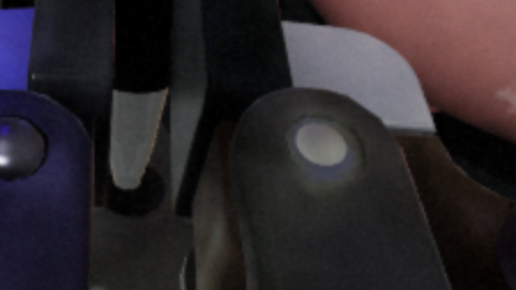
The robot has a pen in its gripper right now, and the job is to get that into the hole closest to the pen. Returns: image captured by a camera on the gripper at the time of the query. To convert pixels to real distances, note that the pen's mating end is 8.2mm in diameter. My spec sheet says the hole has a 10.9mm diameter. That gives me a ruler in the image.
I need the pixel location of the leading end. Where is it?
[126, 182]
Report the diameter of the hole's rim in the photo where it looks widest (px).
71 px
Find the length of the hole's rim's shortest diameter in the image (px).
56 px
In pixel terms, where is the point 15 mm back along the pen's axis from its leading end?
[133, 90]
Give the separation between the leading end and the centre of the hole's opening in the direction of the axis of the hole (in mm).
5 mm
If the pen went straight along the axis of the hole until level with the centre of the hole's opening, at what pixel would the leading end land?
[124, 204]
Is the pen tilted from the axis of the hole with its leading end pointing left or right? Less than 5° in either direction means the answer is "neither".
neither
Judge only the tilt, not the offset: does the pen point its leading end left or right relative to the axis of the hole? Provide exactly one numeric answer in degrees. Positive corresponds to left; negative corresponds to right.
-3
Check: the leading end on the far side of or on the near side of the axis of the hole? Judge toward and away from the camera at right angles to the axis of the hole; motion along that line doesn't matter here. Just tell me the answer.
near side
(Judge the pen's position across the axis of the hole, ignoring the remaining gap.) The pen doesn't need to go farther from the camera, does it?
Yes, it does.
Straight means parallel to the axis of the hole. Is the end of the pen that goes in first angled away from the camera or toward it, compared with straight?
toward
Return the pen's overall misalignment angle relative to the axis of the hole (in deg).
18°
